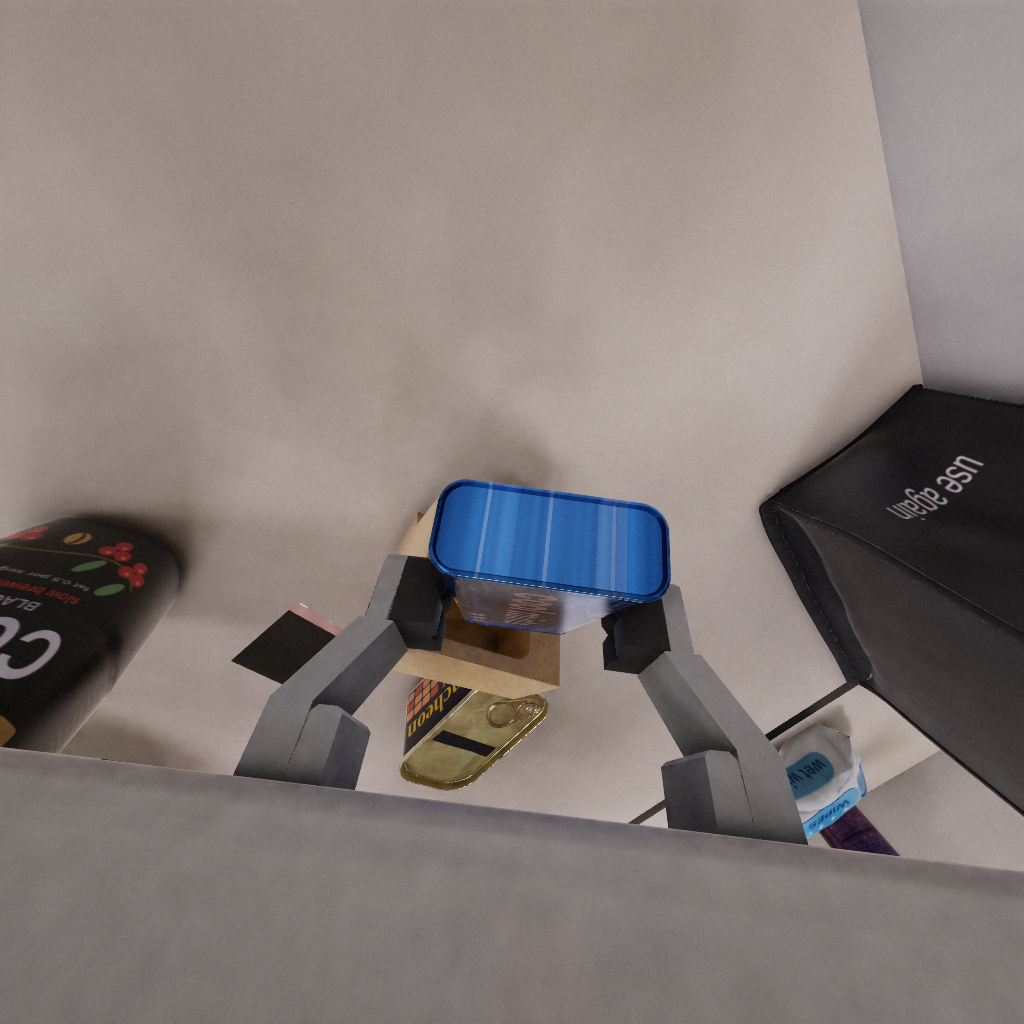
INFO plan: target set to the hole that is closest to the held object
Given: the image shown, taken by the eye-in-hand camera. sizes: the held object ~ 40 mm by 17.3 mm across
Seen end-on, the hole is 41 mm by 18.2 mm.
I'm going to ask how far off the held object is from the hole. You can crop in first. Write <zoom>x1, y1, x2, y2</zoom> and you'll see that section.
<zoom>370, 330, 800, 760</zoom>
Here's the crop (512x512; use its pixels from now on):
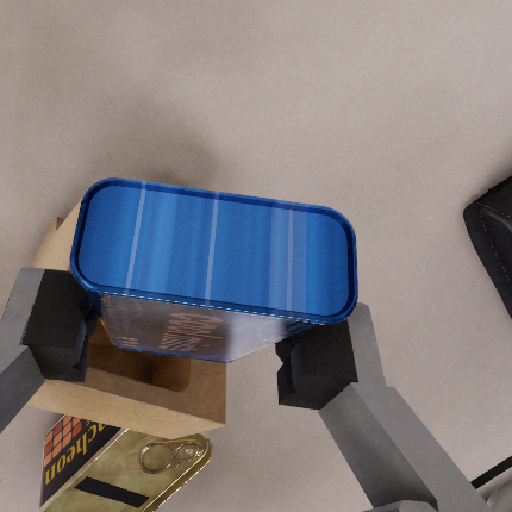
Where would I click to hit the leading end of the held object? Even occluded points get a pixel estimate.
(175, 326)
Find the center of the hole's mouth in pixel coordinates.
(139, 352)
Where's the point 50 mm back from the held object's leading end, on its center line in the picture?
(194, 290)
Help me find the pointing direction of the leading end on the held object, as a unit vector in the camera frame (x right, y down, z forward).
[-0.06, 0.37, 0.93]
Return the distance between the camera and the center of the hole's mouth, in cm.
15.6 cm
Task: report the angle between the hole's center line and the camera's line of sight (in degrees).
33 deg
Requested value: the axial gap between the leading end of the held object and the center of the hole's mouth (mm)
22.1 mm
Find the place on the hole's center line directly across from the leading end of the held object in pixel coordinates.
(175, 333)
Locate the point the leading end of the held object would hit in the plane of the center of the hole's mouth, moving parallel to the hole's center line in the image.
(139, 347)
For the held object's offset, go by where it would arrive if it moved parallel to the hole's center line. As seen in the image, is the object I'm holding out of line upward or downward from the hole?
upward
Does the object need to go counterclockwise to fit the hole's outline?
No
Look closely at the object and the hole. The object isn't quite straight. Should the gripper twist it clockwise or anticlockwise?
clockwise
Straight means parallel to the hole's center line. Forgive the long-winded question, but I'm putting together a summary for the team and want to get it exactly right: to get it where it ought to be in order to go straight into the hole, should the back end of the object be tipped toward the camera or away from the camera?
Away
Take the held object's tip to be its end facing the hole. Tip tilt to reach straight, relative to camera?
31° toward the camera.
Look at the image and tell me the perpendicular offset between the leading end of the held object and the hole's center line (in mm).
1.9 mm
